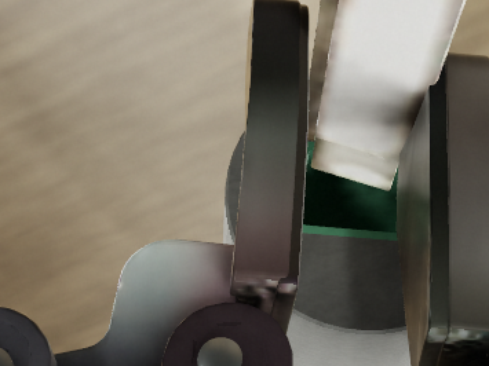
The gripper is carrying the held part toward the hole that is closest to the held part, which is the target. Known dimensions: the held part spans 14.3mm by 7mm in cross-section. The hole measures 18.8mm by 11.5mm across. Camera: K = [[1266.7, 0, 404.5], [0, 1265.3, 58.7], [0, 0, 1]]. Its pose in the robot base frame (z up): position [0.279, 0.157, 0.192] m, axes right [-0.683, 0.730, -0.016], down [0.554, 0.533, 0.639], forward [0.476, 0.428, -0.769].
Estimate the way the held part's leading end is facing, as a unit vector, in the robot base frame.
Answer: [0.76, 0.52, -0.39]
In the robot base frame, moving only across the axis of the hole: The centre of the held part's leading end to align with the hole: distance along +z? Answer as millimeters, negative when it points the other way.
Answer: 1
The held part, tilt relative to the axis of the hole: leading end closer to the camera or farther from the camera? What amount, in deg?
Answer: 1° farther
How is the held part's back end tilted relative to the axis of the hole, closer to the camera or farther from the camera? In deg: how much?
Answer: 1° closer
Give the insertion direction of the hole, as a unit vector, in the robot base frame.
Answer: [0.77, 0.52, -0.38]
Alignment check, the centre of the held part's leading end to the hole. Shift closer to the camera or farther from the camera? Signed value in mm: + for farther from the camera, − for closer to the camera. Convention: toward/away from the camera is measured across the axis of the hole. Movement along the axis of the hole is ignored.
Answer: 0
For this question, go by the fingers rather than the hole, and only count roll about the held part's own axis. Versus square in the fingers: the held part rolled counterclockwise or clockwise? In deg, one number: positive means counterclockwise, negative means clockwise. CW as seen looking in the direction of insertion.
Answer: -13
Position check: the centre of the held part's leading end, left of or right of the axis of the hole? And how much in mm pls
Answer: 3 mm left
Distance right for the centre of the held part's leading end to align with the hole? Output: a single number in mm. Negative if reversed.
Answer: 3
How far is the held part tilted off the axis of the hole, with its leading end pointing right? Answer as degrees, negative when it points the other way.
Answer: 0
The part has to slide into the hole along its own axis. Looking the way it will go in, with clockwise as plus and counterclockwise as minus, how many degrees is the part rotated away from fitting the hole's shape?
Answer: +11°
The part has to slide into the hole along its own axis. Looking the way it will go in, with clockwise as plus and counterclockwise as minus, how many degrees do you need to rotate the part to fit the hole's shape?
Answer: -11°
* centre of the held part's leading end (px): x=354, y=165
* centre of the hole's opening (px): x=367, y=194
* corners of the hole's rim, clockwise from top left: x=306, y=149, x=434, y=165, x=429, y=240, x=297, y=224
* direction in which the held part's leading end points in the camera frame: [-0.13, 0.45, 0.88]
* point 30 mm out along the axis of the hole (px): x=395, y=105
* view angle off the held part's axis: 23°
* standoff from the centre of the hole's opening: 8 mm
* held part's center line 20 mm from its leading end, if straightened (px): x=370, y=104
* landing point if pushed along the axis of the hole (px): x=348, y=185
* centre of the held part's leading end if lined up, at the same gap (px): x=373, y=174
